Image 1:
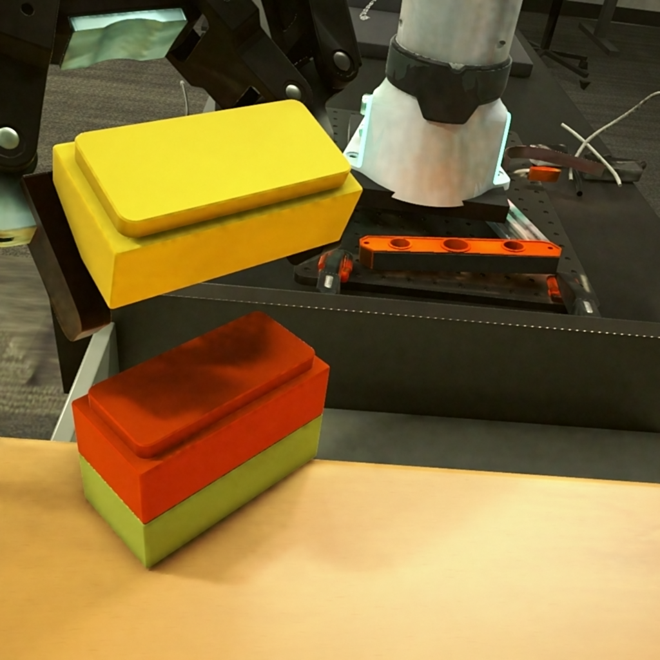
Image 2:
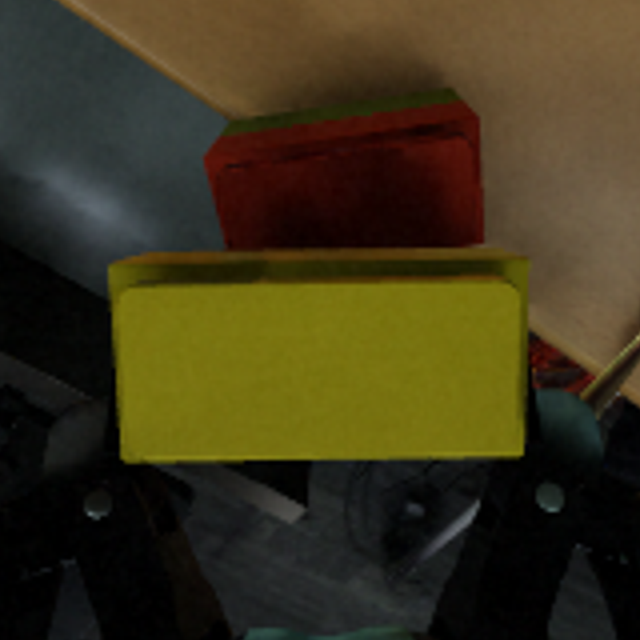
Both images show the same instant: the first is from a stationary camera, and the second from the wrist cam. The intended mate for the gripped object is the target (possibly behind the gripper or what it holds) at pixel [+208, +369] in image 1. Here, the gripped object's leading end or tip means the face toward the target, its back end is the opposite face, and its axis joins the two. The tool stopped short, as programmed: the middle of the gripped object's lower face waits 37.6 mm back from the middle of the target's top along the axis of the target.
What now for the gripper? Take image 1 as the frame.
Tilt the gripped object's back end 9° left and 17° to the far side, pivoting on its leading end. Twist it 8° counterclockwise, as seen from its back end. Move the gripped object 1.2 mm right and 11.6 mm to the near side. Then guide it straight on.
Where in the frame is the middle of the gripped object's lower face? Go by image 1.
[205, 225]
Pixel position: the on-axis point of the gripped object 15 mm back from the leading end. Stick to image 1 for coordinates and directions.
[216, 181]
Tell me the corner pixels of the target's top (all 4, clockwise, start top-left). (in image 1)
[81, 388], [259, 307], [321, 352], [142, 450]
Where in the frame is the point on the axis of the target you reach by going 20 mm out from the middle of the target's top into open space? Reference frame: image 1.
[209, 309]
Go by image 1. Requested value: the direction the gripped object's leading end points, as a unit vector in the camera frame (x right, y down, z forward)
[-0.30, 0.56, 0.77]
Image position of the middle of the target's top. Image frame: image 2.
[348, 209]
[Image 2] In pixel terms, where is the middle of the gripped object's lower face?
[324, 335]
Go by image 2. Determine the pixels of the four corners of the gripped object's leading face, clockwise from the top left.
[146, 251], [499, 247], [495, 415], [157, 420]
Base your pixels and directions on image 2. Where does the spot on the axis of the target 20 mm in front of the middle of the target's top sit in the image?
[349, 244]
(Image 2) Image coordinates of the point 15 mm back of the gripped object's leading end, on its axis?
[322, 356]
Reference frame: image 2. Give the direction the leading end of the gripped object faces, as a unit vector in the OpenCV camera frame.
[0.00, -0.15, 0.99]
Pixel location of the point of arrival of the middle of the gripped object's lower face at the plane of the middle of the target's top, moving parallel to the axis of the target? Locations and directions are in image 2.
[329, 251]
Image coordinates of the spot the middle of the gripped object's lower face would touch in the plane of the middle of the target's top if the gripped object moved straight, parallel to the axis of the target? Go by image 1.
[204, 342]
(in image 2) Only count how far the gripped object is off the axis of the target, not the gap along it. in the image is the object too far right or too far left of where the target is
too far left
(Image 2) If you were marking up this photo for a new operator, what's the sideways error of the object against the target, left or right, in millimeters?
Left, 4.4 mm
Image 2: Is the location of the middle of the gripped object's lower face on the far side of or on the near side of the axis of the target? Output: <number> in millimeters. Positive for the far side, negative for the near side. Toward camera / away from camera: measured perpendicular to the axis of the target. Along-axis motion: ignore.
10.8
